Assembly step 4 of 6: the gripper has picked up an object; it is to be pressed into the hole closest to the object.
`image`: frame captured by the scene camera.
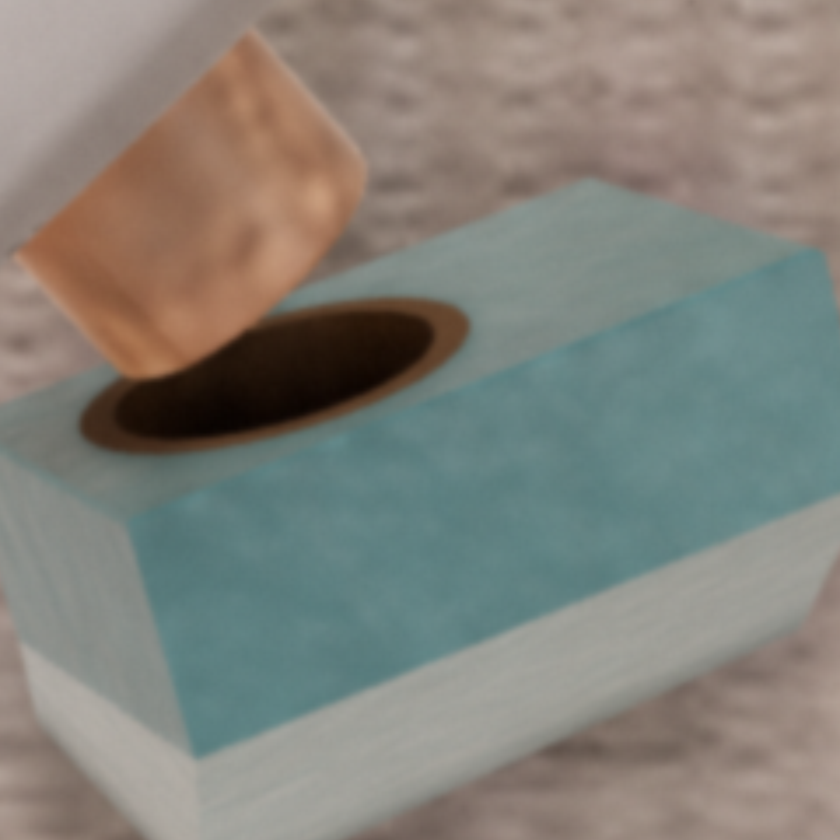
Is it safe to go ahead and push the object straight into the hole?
No. Swing the object's back end 25 degrees right and 4 degrees to the far side, pivoting on its leading end. Then guide it straight in.

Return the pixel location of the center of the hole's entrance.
(273, 373)

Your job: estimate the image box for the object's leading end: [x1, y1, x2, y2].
[119, 153, 372, 383]

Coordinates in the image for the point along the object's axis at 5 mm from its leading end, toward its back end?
(204, 223)

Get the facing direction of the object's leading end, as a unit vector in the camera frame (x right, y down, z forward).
[0.64, 0.68, 0.35]

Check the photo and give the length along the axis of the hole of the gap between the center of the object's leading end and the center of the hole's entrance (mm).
9.1 mm

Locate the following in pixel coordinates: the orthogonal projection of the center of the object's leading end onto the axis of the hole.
(244, 269)

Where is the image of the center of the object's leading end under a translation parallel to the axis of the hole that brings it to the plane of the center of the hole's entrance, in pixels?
(273, 372)
